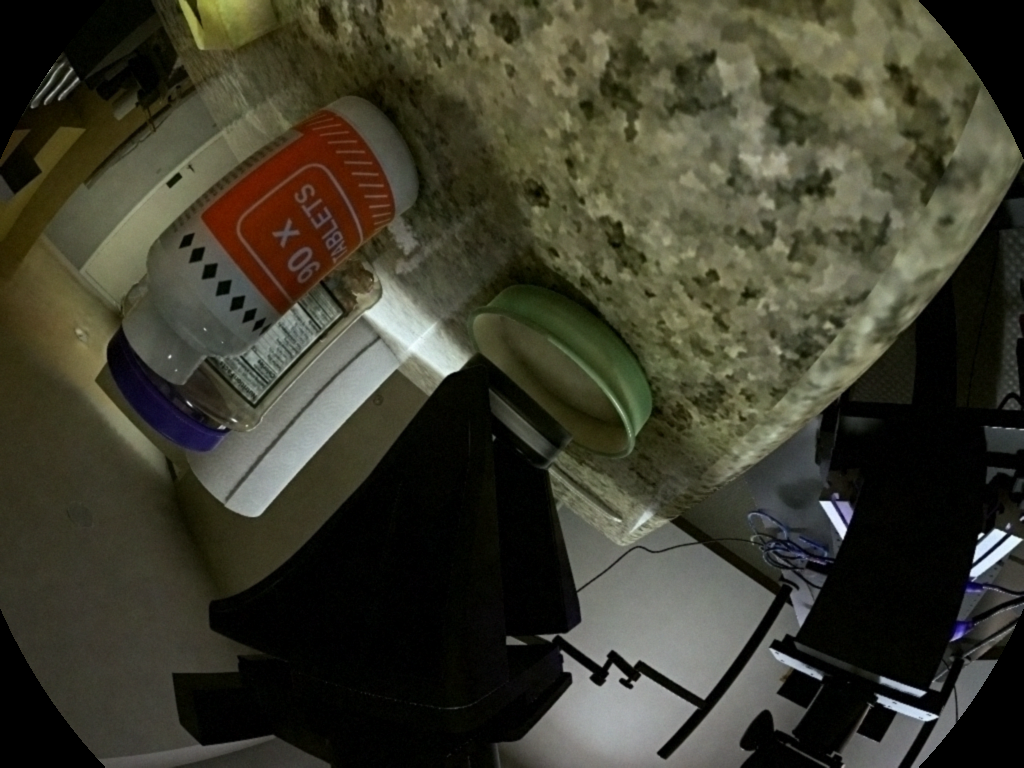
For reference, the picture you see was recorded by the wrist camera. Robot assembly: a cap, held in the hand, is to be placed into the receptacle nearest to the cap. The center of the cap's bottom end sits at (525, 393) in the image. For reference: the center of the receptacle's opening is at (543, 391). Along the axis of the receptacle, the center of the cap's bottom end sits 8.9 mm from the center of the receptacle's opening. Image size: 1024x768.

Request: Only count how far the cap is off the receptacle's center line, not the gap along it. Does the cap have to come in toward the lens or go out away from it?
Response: out
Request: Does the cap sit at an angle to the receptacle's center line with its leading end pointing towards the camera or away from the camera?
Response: towards
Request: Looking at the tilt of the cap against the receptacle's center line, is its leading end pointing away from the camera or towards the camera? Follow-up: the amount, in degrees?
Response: towards, 16°
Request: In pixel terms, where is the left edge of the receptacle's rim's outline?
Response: (470, 326)
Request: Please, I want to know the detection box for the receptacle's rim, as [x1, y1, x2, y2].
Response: [471, 314, 626, 455]
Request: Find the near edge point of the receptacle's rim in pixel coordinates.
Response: (572, 360)
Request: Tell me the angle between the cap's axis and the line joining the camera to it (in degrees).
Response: 89°
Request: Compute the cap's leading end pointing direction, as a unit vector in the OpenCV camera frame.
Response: [0.67, -0.74, 0.01]
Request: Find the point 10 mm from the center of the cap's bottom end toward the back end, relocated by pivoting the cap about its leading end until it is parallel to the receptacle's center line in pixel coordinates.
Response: (504, 417)
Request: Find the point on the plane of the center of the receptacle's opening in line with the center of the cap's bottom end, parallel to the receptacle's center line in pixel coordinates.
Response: (543, 373)
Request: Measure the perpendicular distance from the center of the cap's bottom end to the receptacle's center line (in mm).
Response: 13 mm
